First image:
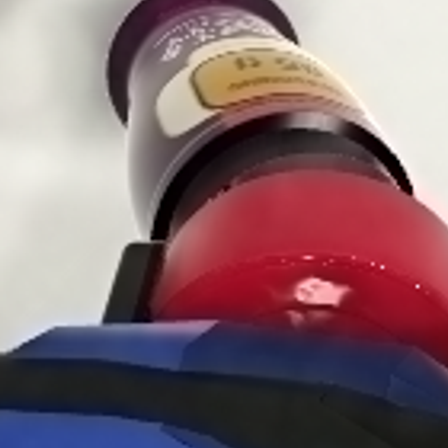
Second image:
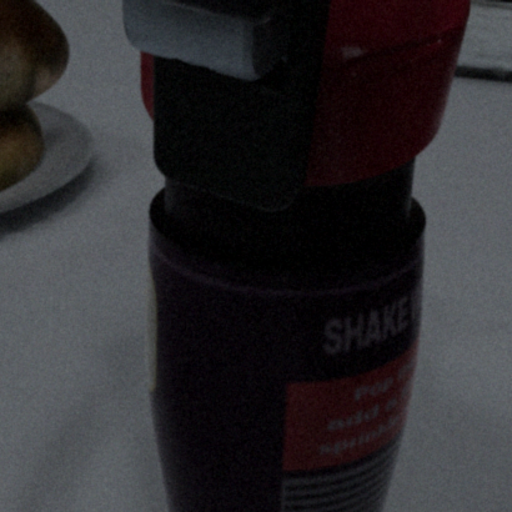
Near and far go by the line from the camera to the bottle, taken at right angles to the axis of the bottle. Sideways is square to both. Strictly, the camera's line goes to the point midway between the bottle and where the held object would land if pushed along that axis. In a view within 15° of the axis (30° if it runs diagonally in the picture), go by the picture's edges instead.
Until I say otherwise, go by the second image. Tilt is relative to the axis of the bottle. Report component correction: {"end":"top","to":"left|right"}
{"end":"top","to":"left"}
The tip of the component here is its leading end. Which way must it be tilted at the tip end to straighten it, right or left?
right
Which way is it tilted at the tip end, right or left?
left
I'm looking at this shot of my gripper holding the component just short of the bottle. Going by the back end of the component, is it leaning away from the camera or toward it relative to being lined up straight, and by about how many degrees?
Toward the camera, 18°
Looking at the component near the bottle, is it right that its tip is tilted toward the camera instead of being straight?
No
